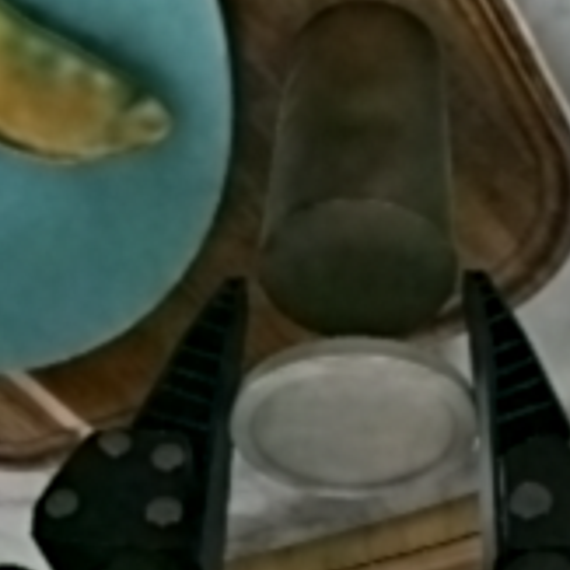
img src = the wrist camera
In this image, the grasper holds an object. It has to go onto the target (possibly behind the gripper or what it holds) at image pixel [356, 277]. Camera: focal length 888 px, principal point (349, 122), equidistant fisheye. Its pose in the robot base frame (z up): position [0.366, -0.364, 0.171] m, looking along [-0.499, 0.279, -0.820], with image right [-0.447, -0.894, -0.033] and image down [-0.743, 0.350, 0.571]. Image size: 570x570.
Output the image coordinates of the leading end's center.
(354, 413)

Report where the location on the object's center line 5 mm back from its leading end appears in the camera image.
(354, 437)

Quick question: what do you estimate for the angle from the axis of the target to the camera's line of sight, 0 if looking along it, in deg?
44.8

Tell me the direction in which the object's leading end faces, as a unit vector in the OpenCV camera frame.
[0.01, -0.58, 0.82]

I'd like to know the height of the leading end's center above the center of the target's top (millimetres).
29.2

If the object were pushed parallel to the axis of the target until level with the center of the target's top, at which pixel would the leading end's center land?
(359, 293)

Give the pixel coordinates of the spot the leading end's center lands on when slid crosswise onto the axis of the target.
(352, 397)

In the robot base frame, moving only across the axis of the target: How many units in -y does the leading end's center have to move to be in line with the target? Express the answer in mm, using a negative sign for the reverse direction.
1.6

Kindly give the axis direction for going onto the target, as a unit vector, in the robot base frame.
[0.00, 0.00, -1.00]

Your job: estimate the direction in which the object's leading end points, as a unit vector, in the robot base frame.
[0.01, 0.02, -1.00]

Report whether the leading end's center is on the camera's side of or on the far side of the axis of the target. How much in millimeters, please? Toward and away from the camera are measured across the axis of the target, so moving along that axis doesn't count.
4.6 mm to the far side

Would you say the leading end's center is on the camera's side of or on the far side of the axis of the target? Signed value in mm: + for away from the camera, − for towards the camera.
4.6

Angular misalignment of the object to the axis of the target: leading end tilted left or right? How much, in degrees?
1.2° left

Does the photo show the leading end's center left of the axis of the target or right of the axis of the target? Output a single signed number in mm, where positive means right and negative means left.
0.6

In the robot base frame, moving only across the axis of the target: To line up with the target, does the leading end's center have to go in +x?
yes
